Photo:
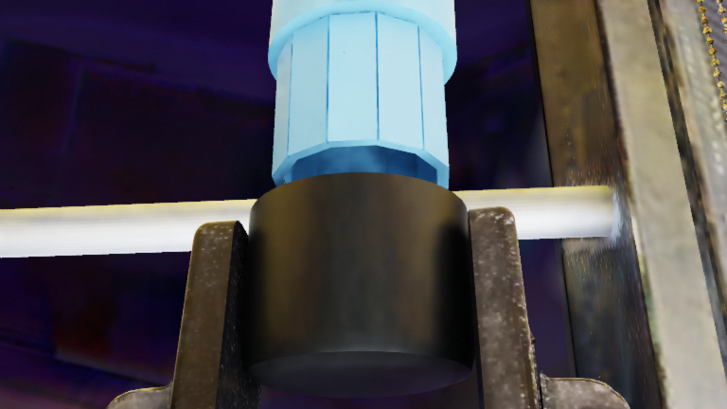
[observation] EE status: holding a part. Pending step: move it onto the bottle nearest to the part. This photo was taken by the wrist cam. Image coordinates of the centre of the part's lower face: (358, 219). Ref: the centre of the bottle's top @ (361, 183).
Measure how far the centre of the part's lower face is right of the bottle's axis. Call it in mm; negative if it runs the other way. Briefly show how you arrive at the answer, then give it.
Leading end at (358, 219), bottle at (361, 183)
Gap along the axis ≈ 7.7 mm
Pushed straight on, it lands at (358, 179)
Its miss has a component of 3.3 px left
Scale that way ≈ 5.6 px/mm
Offset = 3.3 / 5.6 = 0.6 mm
=> -0.6
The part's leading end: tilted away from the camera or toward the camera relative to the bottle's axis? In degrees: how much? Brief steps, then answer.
If it were straight, the part would be seen about 67° from end-on
It's seen about 67° from end-on
Its rear end leans 67 - 67 = 0°
=> 0°
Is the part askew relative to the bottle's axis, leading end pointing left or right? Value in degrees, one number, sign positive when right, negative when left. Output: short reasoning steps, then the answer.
Leading end at (358, 219)
20 mm back along its center line: (360, 333)
If it were straight, that would be at (359, 333)
The difference has a component of 0.9 px right
At about 6.17 px/mm, that's 0.9 / 6.17 = 0.1 mm
Its rear end leans asin(0.1 / 20) = 0° that way
=> 0
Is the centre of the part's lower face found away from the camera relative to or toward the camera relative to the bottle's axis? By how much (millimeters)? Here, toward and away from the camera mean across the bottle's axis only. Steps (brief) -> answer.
Leading end at (358, 219), bottle at (361, 183)
Gap along the axis ≈ 7.7 mm
Pushed straight on, it lands at (358, 179)
Its miss has a component of 3.8 px toward the camera
Scale that way ≈ 2.47 px/mm
Offset = 3.8 / 2.47 = 1.5 mm
=> toward, 1.5 mm
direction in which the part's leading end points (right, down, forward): [-0.01, -0.92, 0.40]
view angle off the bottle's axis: 64°
